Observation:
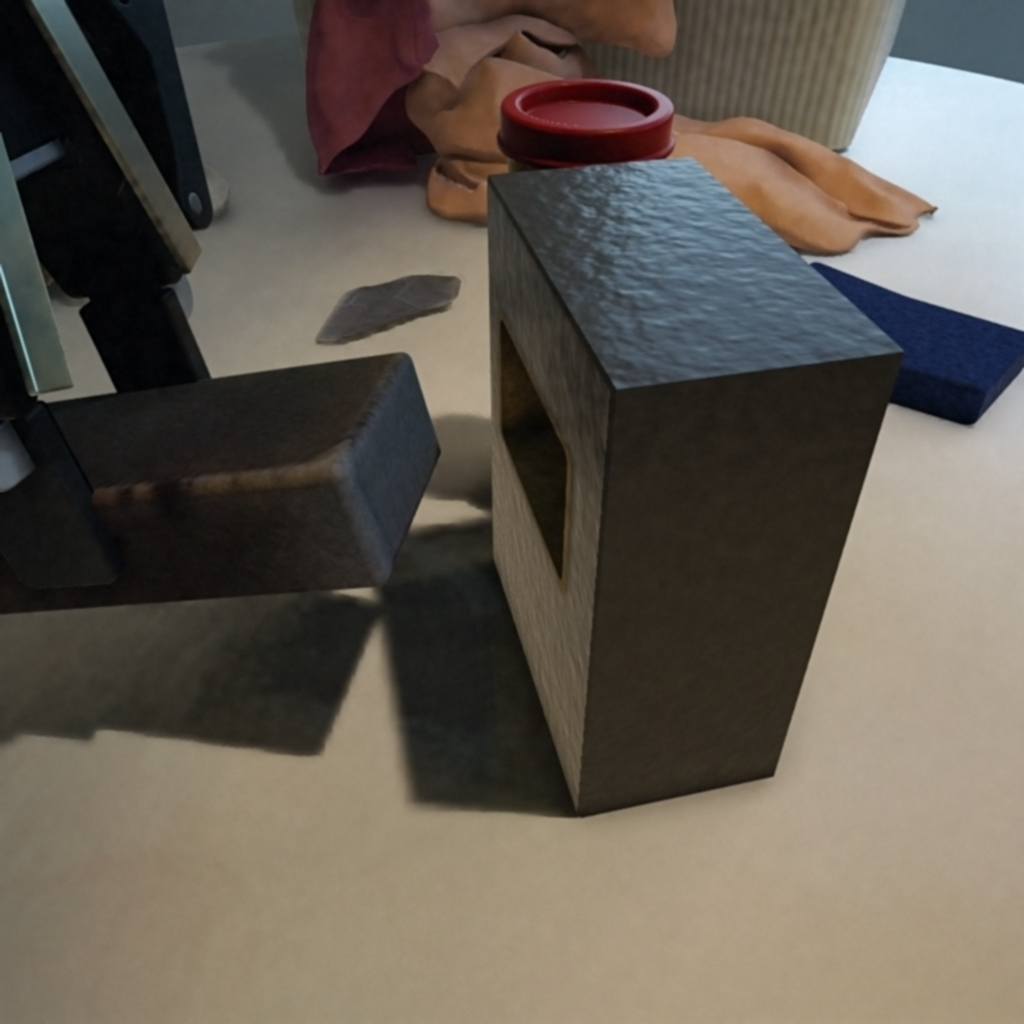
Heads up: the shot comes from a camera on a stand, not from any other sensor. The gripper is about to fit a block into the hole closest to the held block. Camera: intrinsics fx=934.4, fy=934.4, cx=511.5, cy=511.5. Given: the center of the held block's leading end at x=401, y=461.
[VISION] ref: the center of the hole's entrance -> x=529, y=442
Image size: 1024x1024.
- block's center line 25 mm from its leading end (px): x=292, y=473
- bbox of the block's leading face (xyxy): [342, 348, 446, 590]
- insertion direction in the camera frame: [0.97, -0.15, 0.18]
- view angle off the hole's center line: 78 deg
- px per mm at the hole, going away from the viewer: 1.0
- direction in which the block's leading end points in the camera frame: [0.96, -0.09, -0.27]
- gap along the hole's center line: 27.1 mm
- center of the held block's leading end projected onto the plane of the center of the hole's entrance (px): x=529, y=443
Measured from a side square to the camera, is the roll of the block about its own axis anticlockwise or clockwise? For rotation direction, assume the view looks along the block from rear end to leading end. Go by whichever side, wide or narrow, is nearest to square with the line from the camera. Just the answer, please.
clockwise
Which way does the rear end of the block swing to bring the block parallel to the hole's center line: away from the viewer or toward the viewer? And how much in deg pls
toward, 26 deg
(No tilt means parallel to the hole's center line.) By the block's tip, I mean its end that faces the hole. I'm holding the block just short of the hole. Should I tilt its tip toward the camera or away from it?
Away from the camera.
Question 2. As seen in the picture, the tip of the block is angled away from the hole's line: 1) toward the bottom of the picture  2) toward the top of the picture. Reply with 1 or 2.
1
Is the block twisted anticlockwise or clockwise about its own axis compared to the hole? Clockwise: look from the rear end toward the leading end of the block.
anticlockwise
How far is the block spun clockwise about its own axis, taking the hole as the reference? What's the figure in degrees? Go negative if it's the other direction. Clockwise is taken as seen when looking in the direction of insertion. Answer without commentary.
-7
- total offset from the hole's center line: 0.1 mm
